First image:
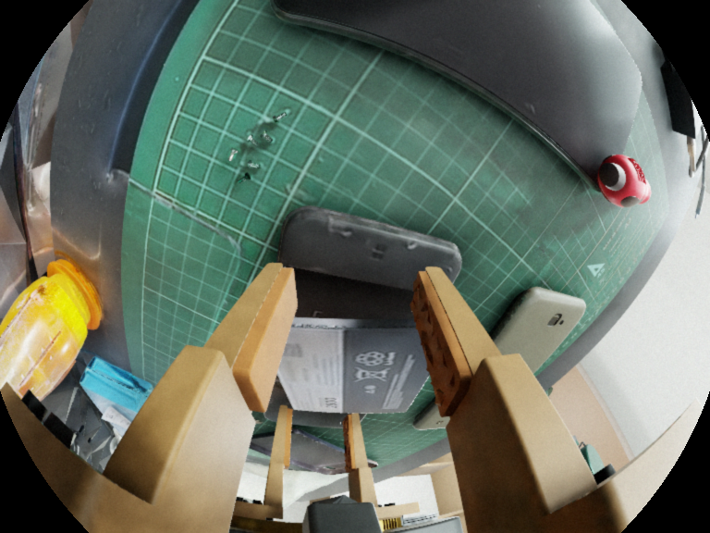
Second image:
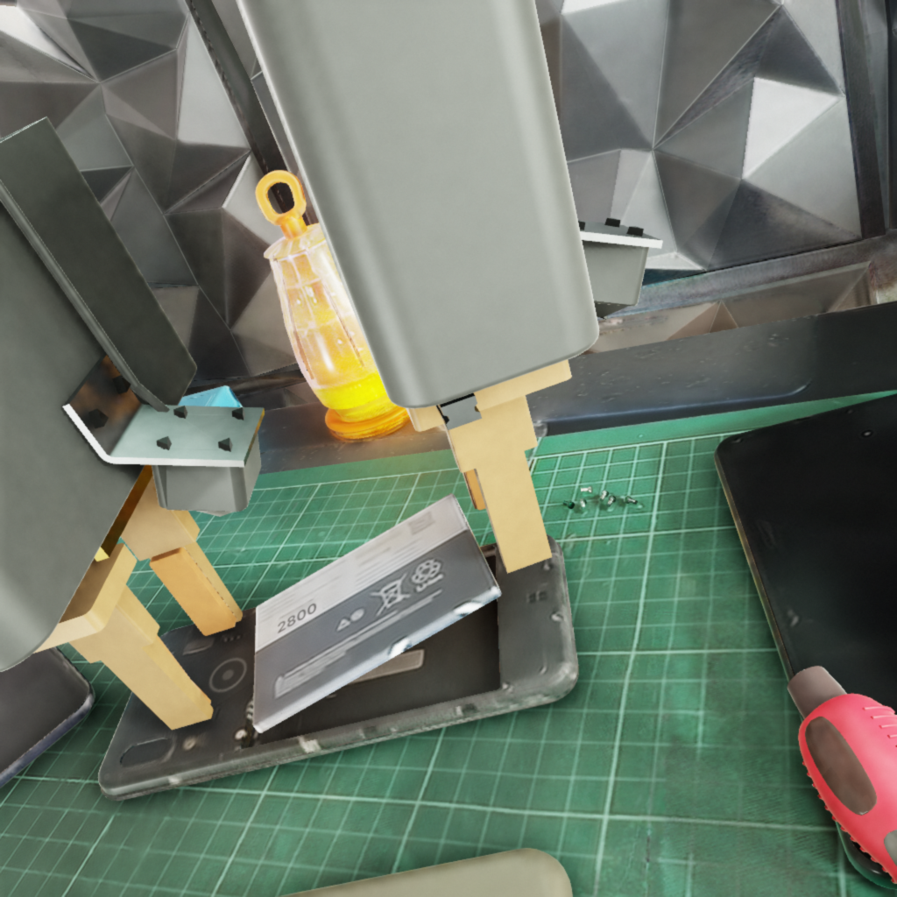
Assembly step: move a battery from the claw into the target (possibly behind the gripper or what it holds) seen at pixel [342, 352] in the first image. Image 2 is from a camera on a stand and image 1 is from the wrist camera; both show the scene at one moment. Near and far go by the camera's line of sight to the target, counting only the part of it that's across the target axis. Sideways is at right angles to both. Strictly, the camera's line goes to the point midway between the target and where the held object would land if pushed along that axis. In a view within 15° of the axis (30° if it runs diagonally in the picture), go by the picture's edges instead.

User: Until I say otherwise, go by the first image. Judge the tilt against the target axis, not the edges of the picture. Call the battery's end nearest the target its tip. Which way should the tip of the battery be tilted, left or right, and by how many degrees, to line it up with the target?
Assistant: Left, 5 degrees
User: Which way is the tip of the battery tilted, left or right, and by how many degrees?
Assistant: Right, 5 degrees
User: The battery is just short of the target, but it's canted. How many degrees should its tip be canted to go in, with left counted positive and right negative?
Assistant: +5°
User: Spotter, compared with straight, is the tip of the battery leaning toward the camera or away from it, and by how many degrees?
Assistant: Toward the camera, 7°
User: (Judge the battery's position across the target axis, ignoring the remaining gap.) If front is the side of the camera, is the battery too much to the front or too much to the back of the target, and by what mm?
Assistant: Too much to the front, 4 mm.
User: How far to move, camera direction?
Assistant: 4 mm away from the camera.
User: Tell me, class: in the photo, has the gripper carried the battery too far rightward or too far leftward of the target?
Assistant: It has carried it too far rightward.
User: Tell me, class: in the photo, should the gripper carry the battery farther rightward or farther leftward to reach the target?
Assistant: It should carry it farther leftward.
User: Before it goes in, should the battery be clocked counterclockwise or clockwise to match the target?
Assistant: clockwise
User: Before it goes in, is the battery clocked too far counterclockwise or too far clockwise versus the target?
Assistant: counterclockwise
